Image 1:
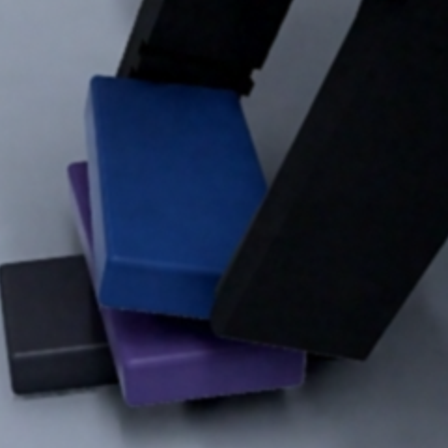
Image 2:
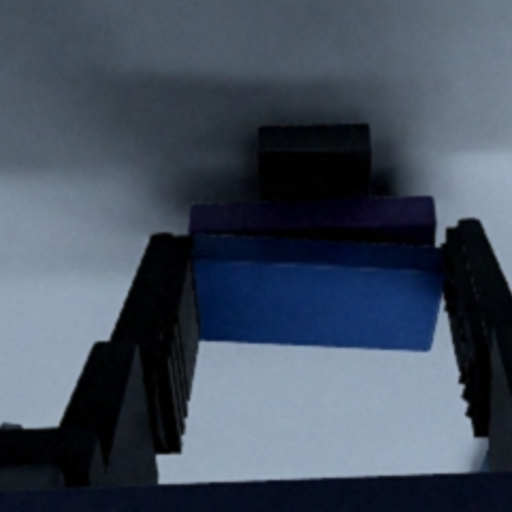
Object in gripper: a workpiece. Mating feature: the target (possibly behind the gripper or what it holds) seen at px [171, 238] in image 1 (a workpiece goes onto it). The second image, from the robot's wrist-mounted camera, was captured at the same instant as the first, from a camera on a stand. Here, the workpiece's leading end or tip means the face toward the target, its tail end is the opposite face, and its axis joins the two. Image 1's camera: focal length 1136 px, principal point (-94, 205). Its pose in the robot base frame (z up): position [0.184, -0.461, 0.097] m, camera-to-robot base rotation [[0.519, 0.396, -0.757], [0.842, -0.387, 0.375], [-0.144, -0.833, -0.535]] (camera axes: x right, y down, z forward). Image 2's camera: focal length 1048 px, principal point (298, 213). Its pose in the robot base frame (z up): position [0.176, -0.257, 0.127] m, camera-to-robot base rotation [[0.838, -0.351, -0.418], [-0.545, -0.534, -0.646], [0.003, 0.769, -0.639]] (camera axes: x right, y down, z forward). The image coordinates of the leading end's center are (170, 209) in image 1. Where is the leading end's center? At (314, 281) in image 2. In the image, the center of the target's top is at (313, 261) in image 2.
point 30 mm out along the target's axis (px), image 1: (165, 11)
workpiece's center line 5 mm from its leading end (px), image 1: (178, 174)
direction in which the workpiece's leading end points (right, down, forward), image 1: [-0.08, 0.84, 0.54]
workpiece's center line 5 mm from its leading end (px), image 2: (314, 300)
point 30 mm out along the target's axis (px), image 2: (316, 411)
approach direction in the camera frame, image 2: [0.00, -0.77, 0.64]
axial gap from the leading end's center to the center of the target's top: 4 mm
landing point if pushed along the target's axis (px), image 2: (313, 262)
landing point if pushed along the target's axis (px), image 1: (170, 238)

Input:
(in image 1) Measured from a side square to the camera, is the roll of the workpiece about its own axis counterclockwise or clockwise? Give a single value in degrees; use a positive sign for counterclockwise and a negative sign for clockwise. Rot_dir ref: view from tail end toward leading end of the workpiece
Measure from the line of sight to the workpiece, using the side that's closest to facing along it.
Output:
12.6

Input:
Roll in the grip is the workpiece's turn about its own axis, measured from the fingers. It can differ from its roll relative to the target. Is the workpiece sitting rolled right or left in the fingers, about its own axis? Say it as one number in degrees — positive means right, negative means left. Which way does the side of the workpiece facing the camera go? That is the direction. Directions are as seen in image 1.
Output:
-7.5

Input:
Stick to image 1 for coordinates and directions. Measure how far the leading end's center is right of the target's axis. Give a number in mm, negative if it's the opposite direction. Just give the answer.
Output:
0

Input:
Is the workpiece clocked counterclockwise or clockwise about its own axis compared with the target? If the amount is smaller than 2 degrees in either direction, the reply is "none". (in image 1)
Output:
clockwise

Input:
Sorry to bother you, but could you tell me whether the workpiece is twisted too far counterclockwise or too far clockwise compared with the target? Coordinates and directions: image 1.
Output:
Clockwise
